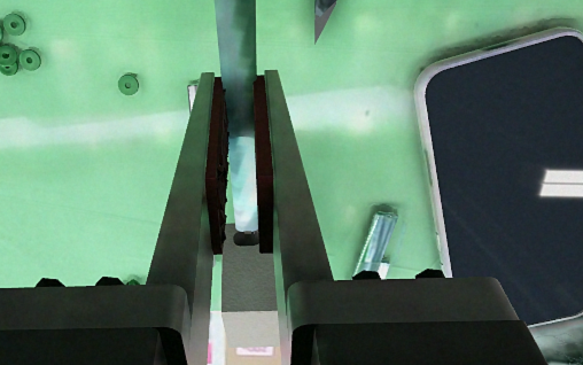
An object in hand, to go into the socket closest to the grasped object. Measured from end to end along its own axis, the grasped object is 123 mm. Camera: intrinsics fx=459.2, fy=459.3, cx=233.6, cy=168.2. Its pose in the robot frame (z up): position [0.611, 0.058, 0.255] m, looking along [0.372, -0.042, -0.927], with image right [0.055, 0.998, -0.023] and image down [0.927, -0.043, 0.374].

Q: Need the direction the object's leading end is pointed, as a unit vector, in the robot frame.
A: [0.86, -0.01, -0.52]
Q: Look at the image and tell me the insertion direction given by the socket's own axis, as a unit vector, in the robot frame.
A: [0.86, 0.00, -0.51]
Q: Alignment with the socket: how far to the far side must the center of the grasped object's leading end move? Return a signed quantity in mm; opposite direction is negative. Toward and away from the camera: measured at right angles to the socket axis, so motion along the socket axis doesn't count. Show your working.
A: Leading end at x=247, y=227, socket at x=247, y=238
Gap along the axis ≈ 13.8 mm
Pushed straight in, it lands at x=248, y=244
Its miss has a component of 5.8 px to the near side
Scale that way ≈ 2.17 px/mm
Offset = 5.8 / 2.17 = 2.7 mm
=> 2.7
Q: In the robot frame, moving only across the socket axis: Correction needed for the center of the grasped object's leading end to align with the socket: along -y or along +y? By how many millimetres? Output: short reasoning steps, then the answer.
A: Move right ≈ -0.5 mm, along [-0.02, 1.00, -0.03]
Move to the far side ≈ 2.7 mm, along [-0.51, -0.04, -0.86]
y: -0.5 × 1.0 + 2.7 × -0.04 = -0.6 mm
=> 0.6 mm -y
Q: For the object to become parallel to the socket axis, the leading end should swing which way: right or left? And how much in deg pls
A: 1° right
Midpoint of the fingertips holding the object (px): x=241, y=109
